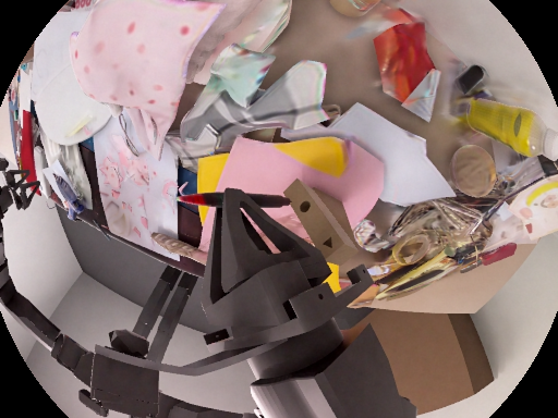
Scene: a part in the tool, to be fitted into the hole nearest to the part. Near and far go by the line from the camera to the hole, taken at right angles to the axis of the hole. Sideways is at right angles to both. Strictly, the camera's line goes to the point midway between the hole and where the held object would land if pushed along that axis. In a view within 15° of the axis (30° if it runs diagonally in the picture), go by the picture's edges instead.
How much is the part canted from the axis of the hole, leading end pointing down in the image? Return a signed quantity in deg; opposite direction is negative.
-17
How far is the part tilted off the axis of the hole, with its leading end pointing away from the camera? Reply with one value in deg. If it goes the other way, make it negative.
12
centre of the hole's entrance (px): [304, 206]
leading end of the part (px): [291, 201]
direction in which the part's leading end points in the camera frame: [0.66, -0.01, 0.75]
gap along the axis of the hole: 22 mm
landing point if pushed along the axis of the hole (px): [304, 209]
